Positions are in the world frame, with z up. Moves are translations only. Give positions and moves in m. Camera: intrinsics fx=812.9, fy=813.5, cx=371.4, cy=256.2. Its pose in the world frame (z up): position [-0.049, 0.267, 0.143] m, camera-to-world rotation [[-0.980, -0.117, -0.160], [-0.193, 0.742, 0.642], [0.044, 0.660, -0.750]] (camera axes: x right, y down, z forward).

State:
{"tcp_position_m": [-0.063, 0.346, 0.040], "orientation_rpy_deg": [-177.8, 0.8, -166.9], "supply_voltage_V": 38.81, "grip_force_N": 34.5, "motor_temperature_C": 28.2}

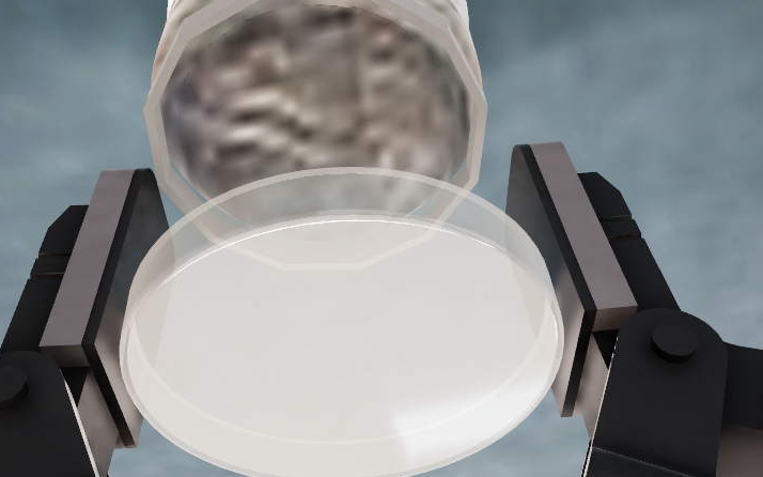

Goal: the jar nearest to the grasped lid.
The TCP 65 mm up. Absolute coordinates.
[-0.063, 0.346, 0.105]
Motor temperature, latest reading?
28.2 C
